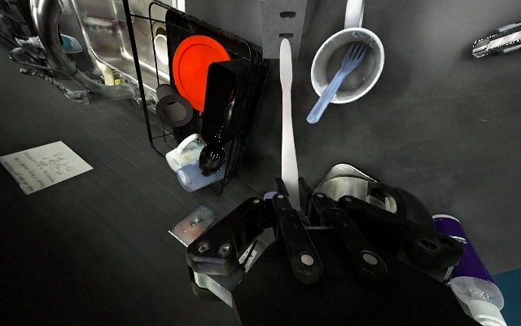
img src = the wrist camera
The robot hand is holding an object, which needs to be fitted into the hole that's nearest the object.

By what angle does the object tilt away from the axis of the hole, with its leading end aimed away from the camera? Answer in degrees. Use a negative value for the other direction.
-1.0
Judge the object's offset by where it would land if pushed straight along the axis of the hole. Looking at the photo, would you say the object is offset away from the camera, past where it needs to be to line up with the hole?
No
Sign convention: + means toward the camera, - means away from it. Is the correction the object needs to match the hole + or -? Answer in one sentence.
The correction is -.
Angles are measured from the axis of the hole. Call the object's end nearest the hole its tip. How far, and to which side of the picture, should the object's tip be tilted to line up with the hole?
4.9° to the right
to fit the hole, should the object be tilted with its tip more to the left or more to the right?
right
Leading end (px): (285, 39)
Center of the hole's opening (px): (286, 36)
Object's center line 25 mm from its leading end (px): (285, 53)
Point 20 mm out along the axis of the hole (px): (285, 46)
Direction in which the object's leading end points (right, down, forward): [0.02, -0.96, 0.29]
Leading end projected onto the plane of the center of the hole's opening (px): (285, 30)
